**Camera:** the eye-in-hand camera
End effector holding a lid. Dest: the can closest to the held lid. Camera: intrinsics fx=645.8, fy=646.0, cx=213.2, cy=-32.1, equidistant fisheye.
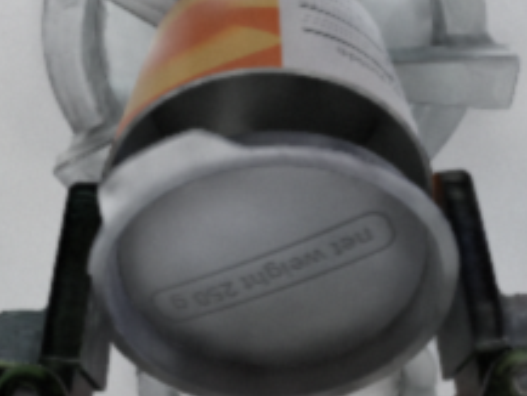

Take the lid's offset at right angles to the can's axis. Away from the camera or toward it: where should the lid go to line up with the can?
Toward it

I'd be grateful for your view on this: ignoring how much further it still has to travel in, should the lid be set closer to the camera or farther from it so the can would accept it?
closer

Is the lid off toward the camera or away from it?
away

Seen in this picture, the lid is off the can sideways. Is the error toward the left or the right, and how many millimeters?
Toward the right, 1.1 mm

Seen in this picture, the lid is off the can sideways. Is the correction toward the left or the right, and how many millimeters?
Toward the left, 1.1 mm

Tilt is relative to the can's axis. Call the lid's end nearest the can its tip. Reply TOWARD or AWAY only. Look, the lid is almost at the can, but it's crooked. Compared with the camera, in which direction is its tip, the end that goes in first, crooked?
AWAY

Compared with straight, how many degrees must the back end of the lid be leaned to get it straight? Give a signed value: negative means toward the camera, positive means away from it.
+2.3°

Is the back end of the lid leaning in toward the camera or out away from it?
toward
